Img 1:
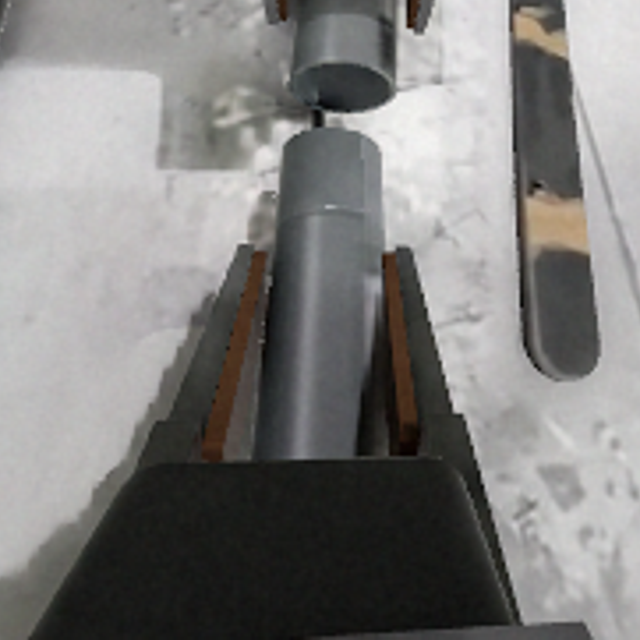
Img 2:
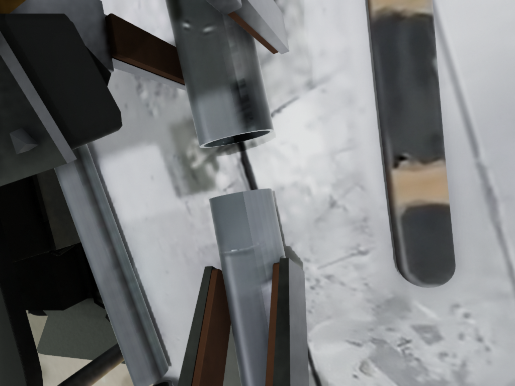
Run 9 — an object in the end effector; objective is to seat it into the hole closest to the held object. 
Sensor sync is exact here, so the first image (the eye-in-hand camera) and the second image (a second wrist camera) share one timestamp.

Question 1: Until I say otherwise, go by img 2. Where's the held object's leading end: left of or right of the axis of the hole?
Left
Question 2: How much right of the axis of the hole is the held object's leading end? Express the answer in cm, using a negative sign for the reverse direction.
-0.4
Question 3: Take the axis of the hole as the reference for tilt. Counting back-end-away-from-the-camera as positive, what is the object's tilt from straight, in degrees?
-8 degrees
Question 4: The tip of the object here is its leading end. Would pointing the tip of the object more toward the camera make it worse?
No
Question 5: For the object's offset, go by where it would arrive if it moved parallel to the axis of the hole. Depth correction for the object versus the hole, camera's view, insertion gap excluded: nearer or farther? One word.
farther
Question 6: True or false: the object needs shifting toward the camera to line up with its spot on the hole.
False
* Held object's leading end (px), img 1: (331, 155)
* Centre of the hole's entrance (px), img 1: (342, 87)
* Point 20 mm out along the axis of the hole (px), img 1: (339, 149)
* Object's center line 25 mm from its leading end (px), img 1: (326, 244)
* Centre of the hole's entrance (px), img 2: (236, 138)
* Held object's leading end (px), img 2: (240, 194)
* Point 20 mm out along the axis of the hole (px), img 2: (247, 183)
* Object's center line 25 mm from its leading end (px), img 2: (250, 252)
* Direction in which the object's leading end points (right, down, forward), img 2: [-0.17, -0.98, 0.07]
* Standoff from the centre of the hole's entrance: 2.4 cm
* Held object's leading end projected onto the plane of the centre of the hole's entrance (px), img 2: (227, 139)
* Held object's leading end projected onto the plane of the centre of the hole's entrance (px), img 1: (337, 78)
